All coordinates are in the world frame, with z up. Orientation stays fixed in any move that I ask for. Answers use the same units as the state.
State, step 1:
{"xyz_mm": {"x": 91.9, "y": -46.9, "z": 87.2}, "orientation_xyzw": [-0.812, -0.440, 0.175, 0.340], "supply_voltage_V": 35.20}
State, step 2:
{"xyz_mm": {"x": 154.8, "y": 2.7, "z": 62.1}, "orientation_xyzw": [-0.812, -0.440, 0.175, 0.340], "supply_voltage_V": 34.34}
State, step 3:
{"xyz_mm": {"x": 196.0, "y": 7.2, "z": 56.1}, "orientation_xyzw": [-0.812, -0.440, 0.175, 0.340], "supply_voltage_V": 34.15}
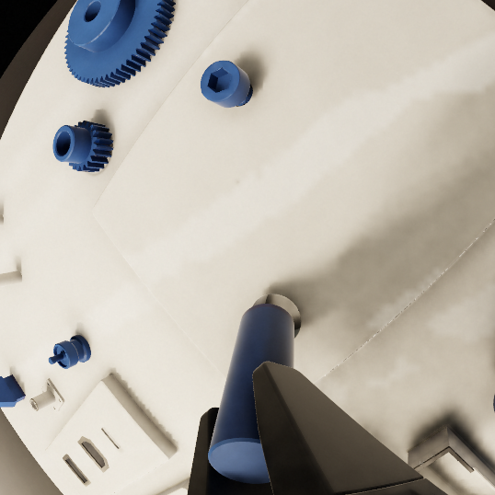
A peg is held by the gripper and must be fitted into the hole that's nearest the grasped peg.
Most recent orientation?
[-0.812, -0.440, 0.175, 0.340]
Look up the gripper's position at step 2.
{"x": 154.8, "y": 2.7, "z": 62.1}
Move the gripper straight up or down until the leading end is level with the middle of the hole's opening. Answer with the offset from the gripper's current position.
{"x": 0.0, "y": 0.0, "z": -7.1}
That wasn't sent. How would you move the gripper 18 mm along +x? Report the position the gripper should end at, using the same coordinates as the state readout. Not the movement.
{"x": 214.0, "y": 7.2, "z": 56.1}
